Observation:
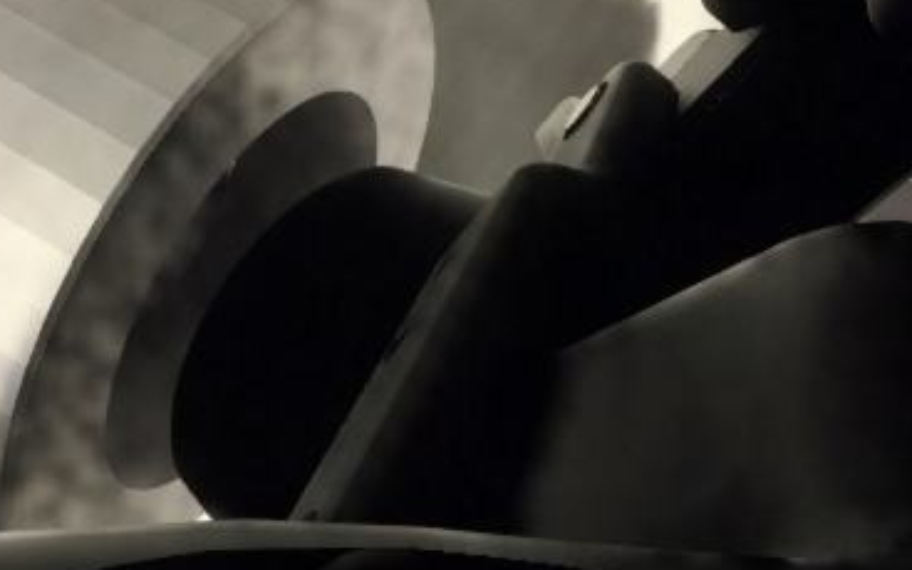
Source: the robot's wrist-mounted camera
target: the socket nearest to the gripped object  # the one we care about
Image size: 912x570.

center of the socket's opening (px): [254, 297]
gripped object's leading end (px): [308, 336]
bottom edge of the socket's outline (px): [139, 489]
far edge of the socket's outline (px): [312, 331]
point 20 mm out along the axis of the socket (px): [385, 374]
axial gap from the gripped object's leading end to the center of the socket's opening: 9.8 mm
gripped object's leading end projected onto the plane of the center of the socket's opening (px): [243, 297]
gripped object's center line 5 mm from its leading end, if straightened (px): [341, 356]
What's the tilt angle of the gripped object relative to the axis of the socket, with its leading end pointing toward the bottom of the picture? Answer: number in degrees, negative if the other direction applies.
-3
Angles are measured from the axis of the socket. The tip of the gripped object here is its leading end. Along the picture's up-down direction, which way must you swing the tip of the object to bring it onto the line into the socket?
Downward
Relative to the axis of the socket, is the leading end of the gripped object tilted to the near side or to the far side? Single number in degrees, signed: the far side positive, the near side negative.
11
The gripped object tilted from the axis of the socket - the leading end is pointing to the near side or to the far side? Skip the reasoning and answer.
far side
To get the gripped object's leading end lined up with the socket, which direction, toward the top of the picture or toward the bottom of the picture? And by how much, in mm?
0.8 mm up
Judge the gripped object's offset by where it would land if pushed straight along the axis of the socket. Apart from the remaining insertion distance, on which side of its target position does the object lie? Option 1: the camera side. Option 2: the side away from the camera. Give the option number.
1
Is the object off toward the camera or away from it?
toward
